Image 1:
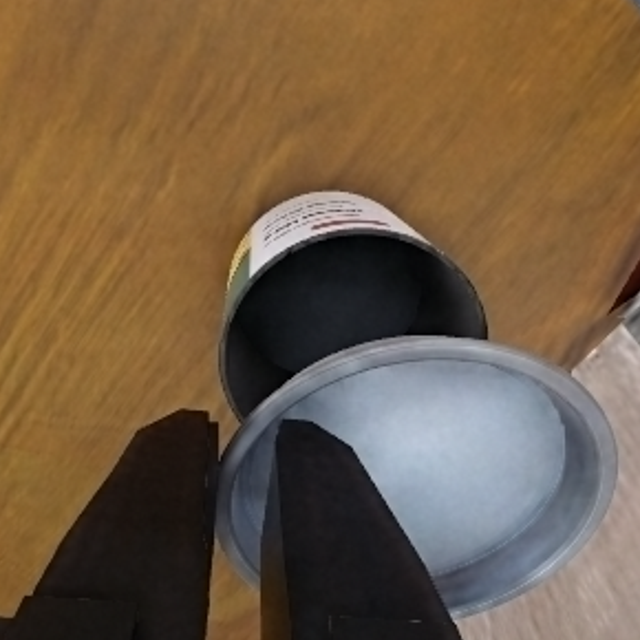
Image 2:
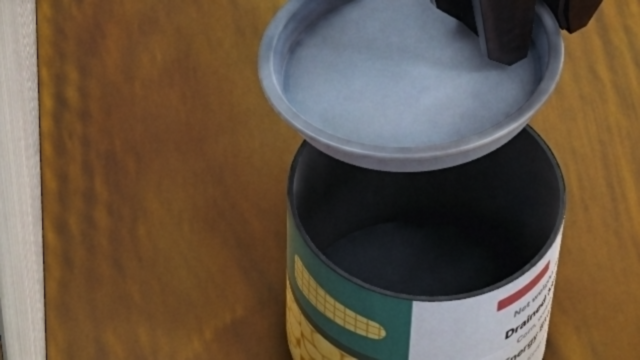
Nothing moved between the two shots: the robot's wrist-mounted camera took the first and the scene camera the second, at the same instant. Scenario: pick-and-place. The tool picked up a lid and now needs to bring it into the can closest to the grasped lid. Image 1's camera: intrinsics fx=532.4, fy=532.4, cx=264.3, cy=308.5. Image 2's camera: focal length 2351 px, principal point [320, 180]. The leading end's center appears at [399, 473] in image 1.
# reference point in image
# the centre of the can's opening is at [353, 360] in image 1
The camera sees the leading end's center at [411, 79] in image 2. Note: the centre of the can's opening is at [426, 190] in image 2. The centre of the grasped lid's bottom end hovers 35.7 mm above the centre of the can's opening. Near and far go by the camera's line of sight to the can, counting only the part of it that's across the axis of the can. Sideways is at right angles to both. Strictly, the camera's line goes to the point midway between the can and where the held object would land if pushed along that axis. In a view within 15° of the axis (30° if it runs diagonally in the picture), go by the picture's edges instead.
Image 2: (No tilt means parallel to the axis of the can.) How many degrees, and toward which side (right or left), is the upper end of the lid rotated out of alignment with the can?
5° to the left
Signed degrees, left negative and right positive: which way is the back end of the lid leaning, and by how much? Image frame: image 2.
-5°
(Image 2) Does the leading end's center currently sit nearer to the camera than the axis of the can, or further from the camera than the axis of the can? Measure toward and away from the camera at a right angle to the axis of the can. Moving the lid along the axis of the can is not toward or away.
Further
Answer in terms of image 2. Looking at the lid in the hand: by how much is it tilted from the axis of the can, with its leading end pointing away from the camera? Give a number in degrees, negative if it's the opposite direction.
-5
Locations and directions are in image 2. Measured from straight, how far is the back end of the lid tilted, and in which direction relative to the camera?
5°, away from the camera
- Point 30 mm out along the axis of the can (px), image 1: [381, 432]
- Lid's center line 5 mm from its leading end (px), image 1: [406, 495]
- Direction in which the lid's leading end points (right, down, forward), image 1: [-0.02, -0.48, 0.88]
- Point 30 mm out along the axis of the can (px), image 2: [433, 103]
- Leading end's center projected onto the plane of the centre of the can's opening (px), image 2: [404, 183]
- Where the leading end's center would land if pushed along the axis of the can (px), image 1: [362, 378]
